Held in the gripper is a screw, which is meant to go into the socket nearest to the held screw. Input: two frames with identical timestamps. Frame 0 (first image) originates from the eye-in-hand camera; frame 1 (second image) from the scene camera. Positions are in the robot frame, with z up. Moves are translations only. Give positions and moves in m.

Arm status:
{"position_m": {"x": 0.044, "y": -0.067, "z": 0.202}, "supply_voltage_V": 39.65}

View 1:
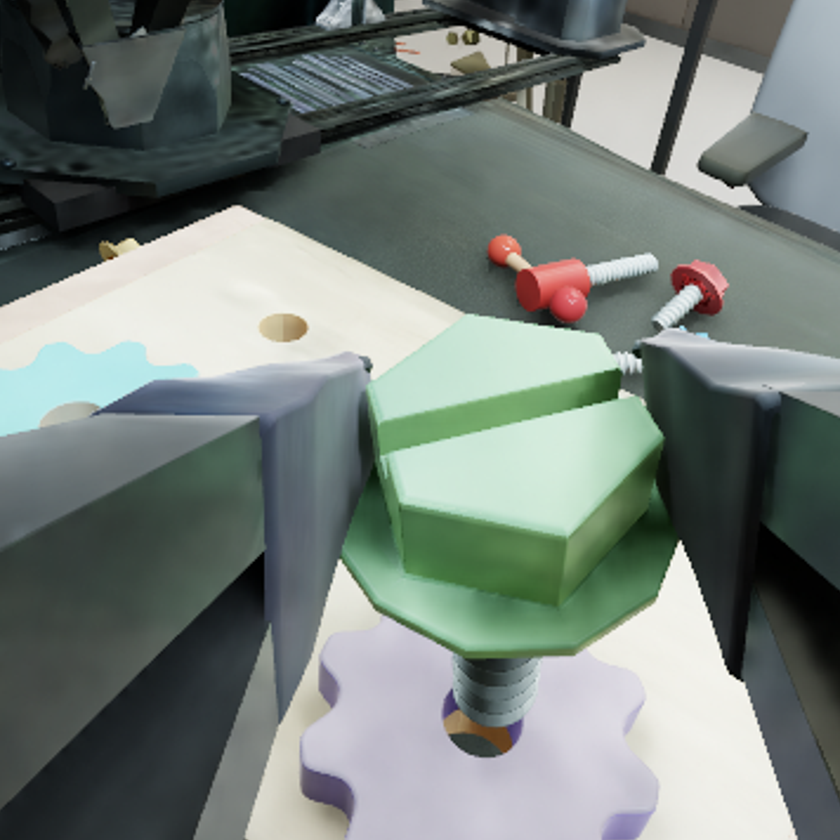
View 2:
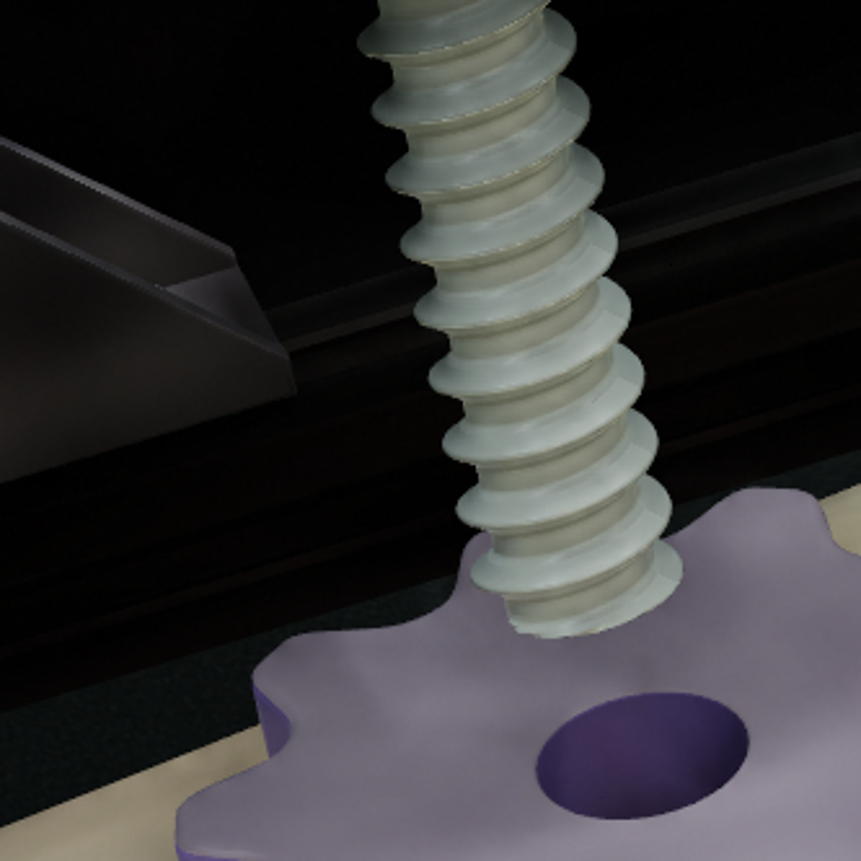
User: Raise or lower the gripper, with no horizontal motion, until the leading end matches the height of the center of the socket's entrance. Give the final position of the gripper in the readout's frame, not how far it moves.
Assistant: {"x": 0.044, "y": -0.067, "z": 0.192}
